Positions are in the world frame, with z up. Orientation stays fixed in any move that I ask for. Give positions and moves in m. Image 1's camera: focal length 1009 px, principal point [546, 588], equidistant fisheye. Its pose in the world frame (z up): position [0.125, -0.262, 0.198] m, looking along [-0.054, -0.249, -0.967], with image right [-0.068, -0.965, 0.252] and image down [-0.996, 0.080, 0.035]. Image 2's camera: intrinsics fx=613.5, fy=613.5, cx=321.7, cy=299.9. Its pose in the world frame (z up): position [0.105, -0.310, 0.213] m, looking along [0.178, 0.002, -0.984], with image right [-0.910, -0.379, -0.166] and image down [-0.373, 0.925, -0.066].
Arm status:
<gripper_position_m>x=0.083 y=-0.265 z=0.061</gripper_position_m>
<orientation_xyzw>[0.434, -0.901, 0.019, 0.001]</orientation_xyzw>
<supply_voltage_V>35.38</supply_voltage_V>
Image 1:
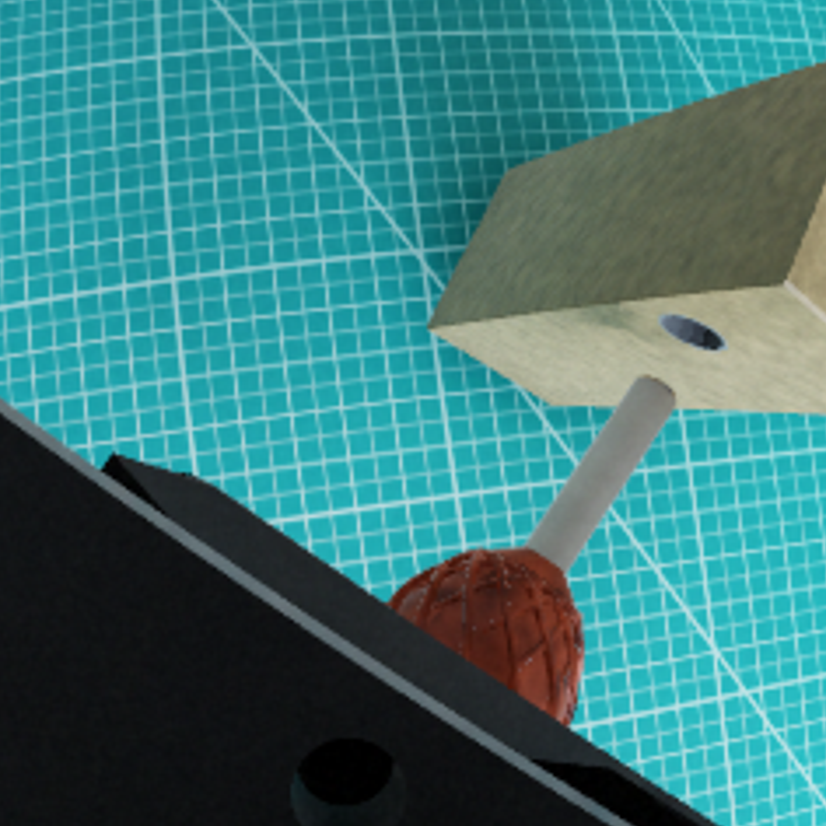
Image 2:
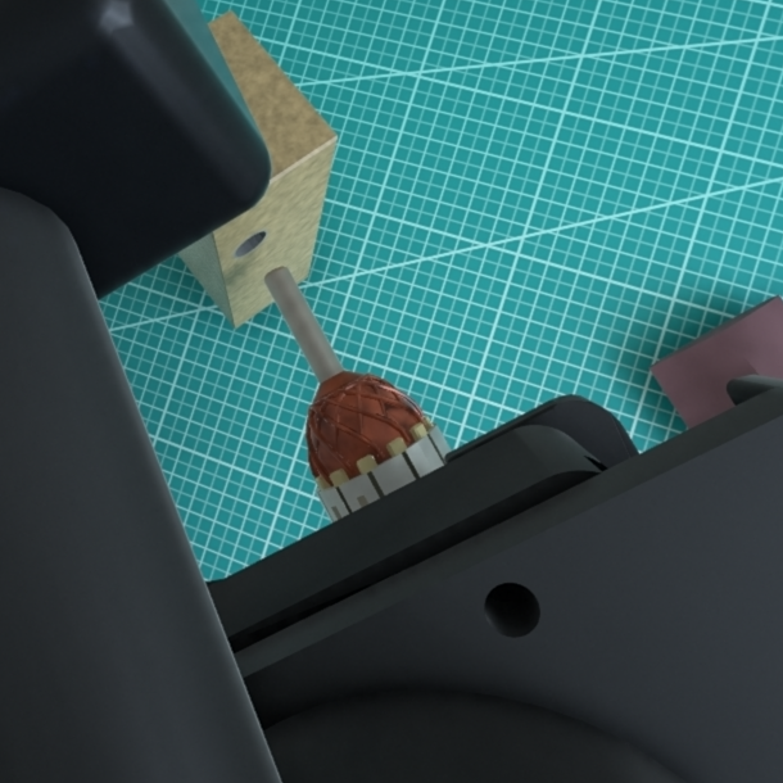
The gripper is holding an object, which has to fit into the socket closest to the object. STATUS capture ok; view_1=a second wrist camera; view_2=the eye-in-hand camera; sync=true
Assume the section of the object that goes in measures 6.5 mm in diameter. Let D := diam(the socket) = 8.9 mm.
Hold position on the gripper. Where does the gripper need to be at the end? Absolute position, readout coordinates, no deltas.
x=0.083 y=-0.265 z=0.061
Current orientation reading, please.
[0.434, -0.901, 0.019, 0.001]
